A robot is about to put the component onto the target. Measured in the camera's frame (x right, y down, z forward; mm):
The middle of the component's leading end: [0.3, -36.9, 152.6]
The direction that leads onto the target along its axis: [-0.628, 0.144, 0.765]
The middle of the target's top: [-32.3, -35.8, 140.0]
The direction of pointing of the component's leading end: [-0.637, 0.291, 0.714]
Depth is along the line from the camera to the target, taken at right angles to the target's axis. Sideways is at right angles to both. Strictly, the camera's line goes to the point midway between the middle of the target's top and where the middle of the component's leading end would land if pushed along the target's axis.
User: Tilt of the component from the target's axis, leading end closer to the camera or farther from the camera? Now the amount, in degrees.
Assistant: 7° closer
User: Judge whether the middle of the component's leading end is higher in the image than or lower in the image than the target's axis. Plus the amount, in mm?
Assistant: 18.8 mm lower
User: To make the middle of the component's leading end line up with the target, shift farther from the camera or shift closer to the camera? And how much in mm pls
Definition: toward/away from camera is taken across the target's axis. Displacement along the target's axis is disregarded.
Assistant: 27.3 mm closer
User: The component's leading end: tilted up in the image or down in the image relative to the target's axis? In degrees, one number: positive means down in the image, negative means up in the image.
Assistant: +6
